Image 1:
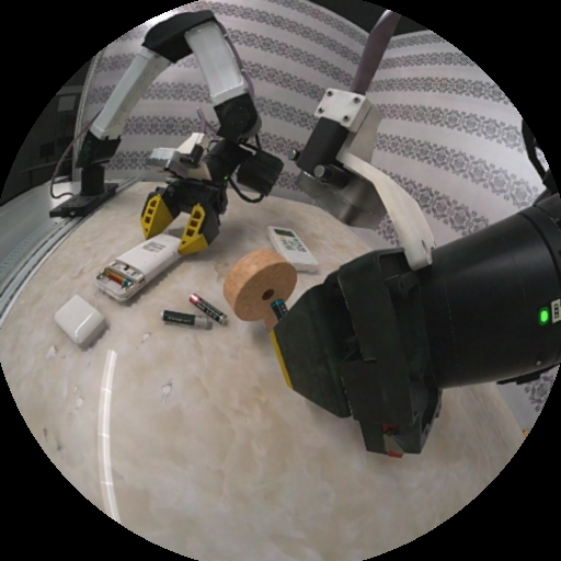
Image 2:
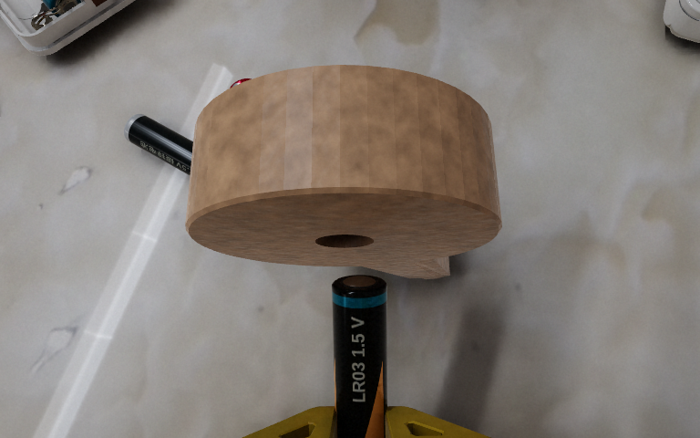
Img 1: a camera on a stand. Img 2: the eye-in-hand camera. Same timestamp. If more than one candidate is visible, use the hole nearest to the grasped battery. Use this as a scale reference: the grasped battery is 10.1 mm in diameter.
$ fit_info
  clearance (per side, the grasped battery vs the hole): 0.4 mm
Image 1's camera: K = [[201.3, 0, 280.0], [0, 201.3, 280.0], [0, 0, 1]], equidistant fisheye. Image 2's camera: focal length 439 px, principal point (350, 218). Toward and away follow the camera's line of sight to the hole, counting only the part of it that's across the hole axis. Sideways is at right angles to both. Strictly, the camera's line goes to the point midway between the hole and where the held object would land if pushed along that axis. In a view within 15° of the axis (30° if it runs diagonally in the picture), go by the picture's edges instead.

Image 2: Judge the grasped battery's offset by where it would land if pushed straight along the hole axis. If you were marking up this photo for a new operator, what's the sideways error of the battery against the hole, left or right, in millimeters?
Right, 2.6 mm
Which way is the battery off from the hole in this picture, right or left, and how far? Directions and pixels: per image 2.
Right, 2.6 mm
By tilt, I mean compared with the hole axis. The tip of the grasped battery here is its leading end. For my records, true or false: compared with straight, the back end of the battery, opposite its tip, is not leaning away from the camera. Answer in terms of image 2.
False
